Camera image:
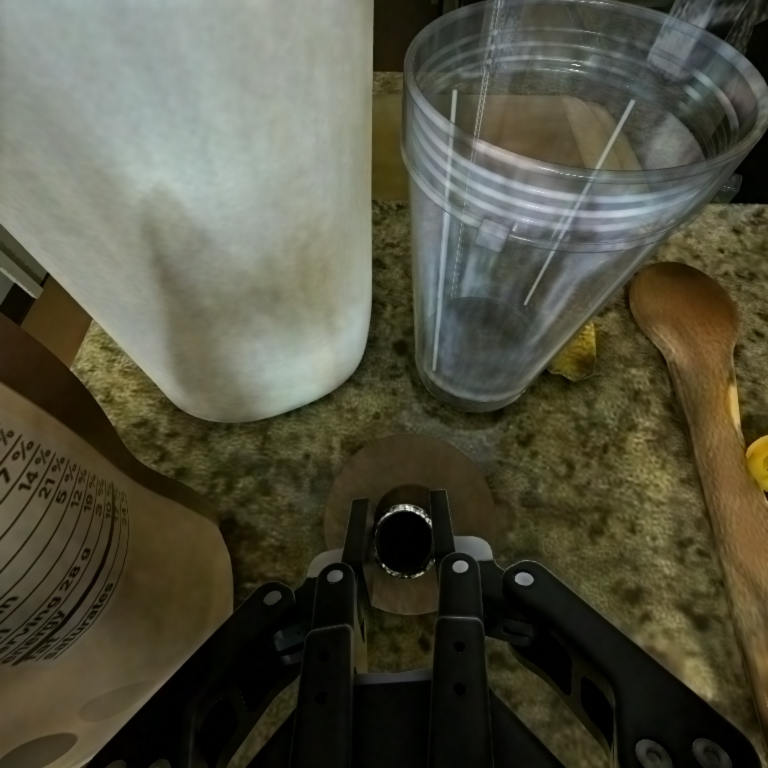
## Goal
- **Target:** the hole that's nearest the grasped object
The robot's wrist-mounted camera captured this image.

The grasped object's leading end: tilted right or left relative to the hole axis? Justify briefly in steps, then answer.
Leading end at [405, 537]
10 mm back along its center line: [404, 540]
If it were straight, that would be at [407, 543]
The difference has a component of 3.5 px left
At about 2.46 px/mm, that's 3.5 / 2.46 = 1.4 mm
Its tail end leans asin(1.4 / 10) = 8° that way, so its leading end points right
=> Right
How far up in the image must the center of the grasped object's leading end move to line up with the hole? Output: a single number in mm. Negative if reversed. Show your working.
Leading end at [405, 537], hole at [410, 520]
Gap along the axis ≈ 10.9 mm
Pushed straight in, it lands at [403, 533]
Its miss has a component of 12.1 px down in the image
Scale that way ≈ 2.28 px/mm
Offset = 12.1 / 2.28 = 5.3 mm
=> 5.3
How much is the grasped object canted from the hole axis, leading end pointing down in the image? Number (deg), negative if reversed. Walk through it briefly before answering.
Leading end at [405, 537]
10 mm back along its center line: [404, 540]
If it were straight, that would be at [407, 543]
The difference has a component of 2.0 px up in the image
At about 2.6 px/mm, that's 2.0 / 2.6 = 0.8 mm
Its tail end leans asin(0.8 / 10) = 5° that way, so its leading end points down in the image
=> 5
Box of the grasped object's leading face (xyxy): [373, 503, 438, 573]
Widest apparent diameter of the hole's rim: 76 px
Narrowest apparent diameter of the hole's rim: 72 px
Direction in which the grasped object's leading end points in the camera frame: [0.11, 0.25, 0.96]
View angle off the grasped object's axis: 8 deg
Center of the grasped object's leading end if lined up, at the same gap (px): [412, 525]
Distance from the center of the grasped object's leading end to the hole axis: 6.1 mm
